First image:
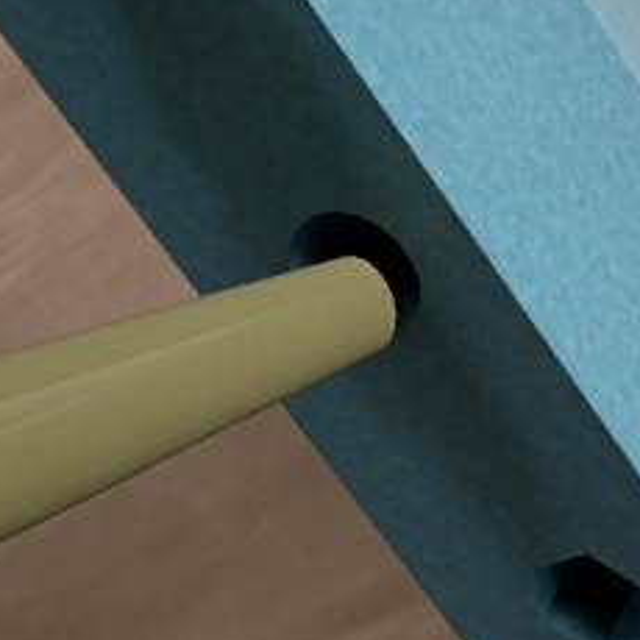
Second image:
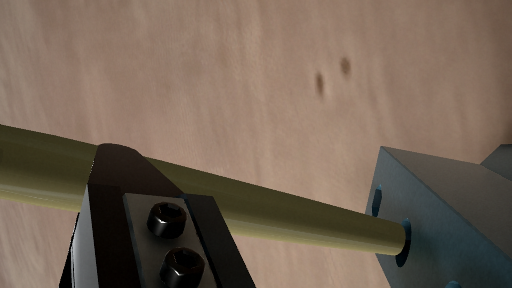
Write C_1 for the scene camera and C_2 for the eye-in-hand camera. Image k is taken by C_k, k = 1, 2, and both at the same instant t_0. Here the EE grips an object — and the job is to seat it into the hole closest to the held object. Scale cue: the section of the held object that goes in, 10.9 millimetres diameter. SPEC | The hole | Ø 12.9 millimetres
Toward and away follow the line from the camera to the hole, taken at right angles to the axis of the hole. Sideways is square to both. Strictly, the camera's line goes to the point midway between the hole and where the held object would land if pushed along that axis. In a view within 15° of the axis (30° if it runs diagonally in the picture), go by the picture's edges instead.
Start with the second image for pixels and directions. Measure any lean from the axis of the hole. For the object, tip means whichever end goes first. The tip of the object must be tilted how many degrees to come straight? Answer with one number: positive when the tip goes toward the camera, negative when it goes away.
+20°
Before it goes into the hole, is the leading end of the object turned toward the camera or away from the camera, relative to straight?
away
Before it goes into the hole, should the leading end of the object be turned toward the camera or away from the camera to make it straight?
toward
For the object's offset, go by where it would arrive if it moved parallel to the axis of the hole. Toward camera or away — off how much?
1.9 mm away from the camera.
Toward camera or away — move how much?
1.9 mm toward the camera.
